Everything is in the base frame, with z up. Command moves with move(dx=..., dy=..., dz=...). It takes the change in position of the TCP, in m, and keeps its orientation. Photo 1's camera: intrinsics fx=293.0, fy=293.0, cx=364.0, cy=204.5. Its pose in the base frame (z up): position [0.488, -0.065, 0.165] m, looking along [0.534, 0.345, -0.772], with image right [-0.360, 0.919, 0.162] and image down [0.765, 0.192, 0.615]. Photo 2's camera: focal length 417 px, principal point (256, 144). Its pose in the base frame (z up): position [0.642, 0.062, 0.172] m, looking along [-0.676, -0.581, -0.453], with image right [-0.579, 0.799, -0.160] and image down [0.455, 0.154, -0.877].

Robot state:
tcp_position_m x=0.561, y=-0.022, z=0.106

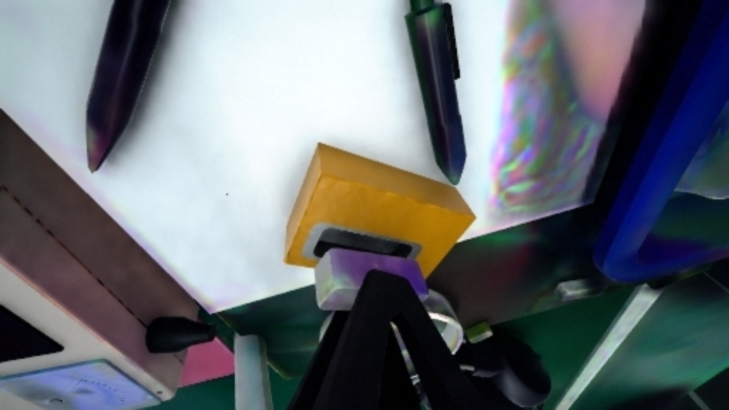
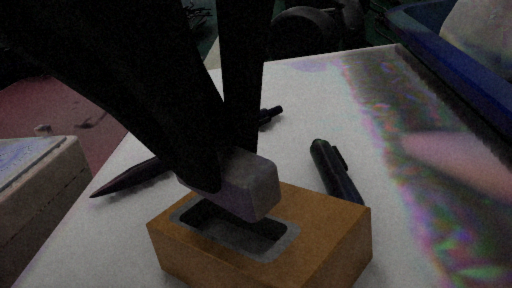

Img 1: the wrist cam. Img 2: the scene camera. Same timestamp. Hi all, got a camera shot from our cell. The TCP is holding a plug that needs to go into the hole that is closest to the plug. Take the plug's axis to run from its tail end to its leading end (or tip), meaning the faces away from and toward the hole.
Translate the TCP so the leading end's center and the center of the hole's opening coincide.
move(dx=0.004, dy=0.002, dz=-0.009)
